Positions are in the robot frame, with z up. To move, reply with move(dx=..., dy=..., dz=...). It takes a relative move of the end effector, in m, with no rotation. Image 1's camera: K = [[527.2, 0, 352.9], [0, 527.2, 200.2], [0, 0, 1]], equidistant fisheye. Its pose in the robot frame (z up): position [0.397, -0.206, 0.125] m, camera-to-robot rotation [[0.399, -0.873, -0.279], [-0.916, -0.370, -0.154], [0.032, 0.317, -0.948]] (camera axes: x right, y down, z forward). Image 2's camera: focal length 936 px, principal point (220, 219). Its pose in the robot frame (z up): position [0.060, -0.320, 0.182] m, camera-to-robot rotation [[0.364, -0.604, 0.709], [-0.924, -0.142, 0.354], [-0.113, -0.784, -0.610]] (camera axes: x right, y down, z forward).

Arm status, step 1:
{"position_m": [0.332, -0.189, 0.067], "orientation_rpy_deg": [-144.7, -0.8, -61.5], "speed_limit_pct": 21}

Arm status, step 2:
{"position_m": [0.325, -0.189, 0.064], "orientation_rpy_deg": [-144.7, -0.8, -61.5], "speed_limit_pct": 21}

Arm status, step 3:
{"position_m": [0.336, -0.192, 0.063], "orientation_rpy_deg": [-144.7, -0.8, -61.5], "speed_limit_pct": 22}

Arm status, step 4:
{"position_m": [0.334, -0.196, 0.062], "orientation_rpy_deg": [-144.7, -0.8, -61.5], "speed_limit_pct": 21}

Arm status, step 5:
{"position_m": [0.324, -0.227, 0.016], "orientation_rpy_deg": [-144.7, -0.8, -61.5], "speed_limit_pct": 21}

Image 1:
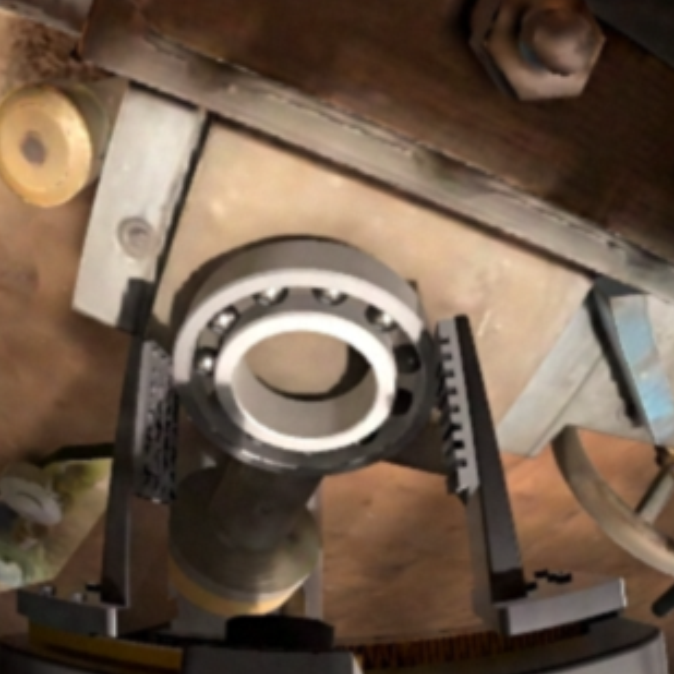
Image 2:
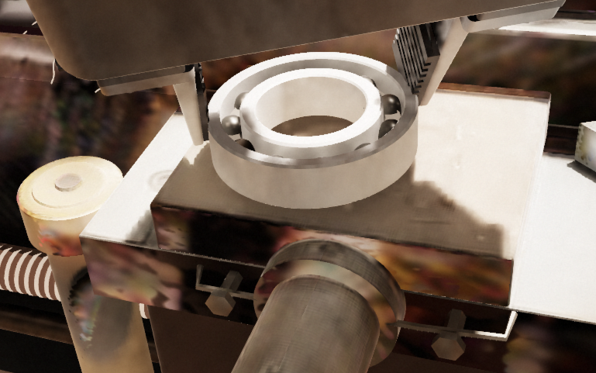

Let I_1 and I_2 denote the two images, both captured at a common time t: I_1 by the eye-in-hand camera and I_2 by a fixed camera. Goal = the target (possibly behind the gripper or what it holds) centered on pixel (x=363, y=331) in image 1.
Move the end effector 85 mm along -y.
move(dx=0.000, dy=-0.085, dz=0.000)
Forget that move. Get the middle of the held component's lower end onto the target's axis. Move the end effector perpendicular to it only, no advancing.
move(dx=0.010, dy=-0.013, dz=0.000)
